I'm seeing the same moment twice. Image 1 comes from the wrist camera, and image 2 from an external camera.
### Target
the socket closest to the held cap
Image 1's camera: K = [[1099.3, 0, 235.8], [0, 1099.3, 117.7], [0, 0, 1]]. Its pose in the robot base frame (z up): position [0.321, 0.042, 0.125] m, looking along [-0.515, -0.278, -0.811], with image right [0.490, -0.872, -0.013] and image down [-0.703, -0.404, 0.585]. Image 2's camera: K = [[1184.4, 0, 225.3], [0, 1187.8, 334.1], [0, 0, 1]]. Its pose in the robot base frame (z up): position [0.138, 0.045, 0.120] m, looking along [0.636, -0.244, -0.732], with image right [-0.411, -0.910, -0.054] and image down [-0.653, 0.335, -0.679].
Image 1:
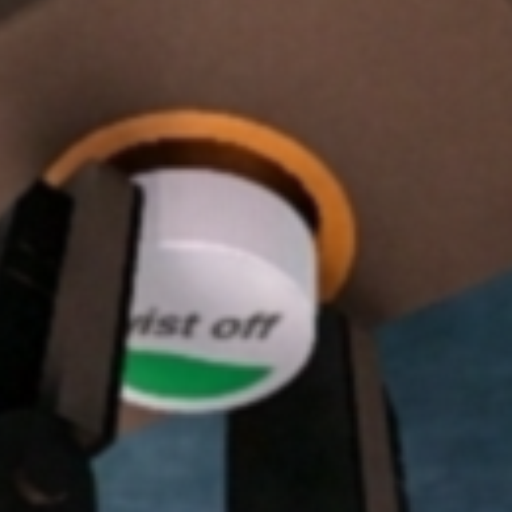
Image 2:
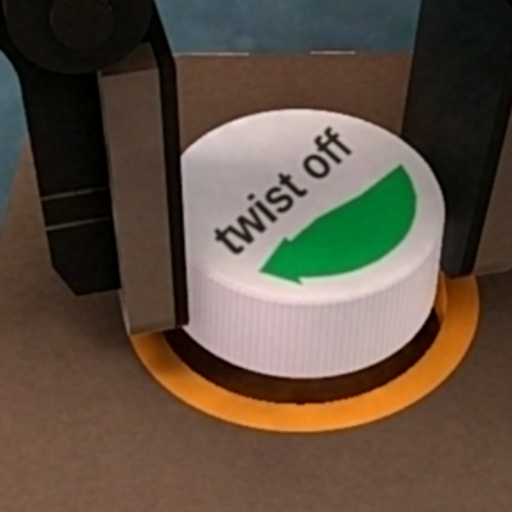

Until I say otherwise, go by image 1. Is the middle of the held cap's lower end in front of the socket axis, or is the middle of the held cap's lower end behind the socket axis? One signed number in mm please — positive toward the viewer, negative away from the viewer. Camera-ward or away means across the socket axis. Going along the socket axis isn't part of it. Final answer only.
0

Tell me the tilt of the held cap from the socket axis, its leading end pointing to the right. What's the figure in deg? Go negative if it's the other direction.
0

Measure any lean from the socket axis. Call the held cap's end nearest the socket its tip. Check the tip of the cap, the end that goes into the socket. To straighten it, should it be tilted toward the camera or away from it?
Away from it

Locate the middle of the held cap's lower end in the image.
[189, 261]

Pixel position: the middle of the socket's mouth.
[191, 244]

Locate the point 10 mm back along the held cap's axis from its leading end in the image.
[186, 321]

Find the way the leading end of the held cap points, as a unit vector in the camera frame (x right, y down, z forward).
[0.01, -0.64, 0.77]

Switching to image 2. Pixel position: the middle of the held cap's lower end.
[298, 271]

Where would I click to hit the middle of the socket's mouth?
[299, 292]

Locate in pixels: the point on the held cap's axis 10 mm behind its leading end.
[302, 211]

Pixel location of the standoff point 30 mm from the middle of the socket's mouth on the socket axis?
[297, 89]

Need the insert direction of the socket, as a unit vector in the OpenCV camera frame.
[0.05, 0.68, 0.73]

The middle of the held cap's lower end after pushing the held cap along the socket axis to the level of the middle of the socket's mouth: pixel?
[298, 292]

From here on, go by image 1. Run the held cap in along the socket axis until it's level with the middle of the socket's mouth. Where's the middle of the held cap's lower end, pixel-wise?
[190, 243]

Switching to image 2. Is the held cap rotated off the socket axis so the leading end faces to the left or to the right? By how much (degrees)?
3° left
